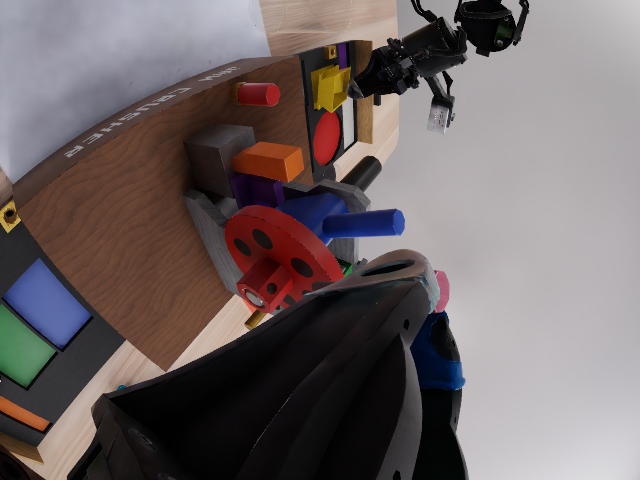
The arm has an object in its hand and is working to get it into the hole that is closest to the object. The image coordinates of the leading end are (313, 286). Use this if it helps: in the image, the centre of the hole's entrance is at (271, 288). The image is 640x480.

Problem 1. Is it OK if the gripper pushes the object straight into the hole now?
Not yet. Tilt the object's tail end 5 deg toward the top of the picture, pivoting on its leading end. Shift the object 0.9 mm toward the top of the picture and 3.2 mm toward the viewer. Then slide it straight in.
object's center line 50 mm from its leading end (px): (418, 291)
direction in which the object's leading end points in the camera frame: [-0.63, 0.09, 0.77]
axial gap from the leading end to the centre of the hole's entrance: 29.3 mm
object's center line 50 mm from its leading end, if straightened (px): (417, 275)
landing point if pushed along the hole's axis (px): (277, 289)
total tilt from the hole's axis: 5 deg
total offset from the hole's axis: 3.3 mm
